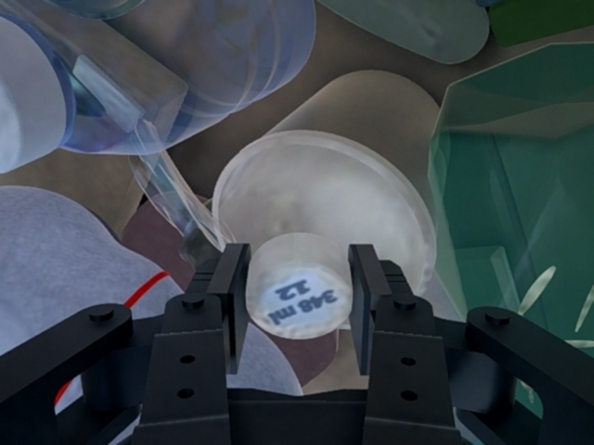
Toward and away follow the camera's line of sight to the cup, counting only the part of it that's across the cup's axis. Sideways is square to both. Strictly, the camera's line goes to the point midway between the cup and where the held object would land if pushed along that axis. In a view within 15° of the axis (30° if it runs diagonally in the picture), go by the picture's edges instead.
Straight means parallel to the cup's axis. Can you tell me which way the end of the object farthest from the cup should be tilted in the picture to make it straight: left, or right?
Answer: Left

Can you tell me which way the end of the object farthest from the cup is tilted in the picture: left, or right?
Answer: Right

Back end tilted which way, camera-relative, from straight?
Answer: Toward the camera.

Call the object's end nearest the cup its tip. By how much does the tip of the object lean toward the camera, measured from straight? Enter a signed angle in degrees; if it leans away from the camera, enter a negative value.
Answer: -9°
